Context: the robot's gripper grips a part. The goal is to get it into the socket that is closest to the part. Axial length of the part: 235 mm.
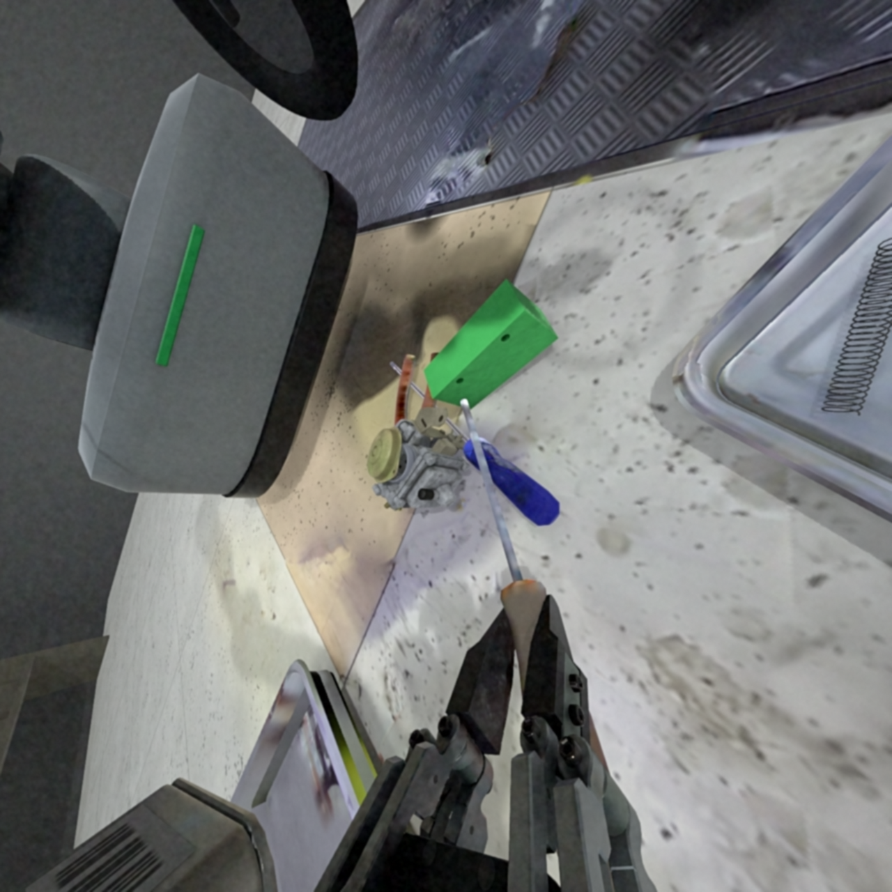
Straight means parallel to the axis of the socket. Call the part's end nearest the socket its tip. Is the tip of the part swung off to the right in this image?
Yes.
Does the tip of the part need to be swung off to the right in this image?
No.
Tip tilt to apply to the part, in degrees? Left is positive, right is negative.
+4°
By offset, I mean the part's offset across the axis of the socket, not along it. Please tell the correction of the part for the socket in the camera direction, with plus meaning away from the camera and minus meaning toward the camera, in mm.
+8.5 mm
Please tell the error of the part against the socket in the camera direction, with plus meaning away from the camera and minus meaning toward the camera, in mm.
-8.5 mm
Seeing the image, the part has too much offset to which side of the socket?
The left
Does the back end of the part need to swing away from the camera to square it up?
Yes
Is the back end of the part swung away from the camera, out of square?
No
